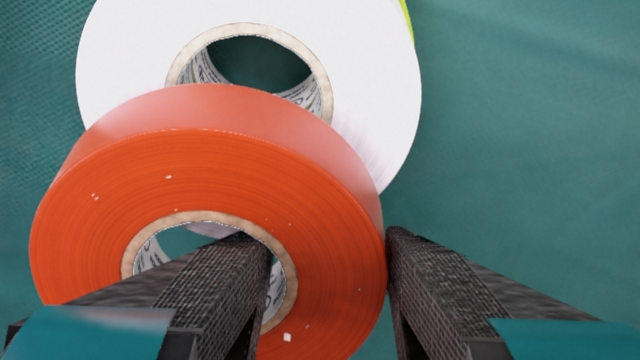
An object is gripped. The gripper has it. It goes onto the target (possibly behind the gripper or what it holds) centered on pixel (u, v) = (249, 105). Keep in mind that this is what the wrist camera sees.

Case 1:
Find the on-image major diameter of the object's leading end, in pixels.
326

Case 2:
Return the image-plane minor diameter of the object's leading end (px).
255

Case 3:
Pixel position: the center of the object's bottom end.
(221, 228)

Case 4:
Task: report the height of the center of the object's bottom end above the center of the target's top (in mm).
6.9

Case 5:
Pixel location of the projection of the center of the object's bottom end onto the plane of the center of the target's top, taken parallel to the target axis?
(225, 211)

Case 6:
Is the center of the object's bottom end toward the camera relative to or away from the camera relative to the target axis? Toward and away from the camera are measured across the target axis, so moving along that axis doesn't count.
Away

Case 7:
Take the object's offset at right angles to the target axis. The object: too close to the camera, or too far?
Too far

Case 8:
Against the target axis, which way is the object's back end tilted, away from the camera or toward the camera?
Away

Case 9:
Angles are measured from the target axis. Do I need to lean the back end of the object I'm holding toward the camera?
Yes.

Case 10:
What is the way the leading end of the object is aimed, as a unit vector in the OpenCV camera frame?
[0.02, -0.55, 0.83]
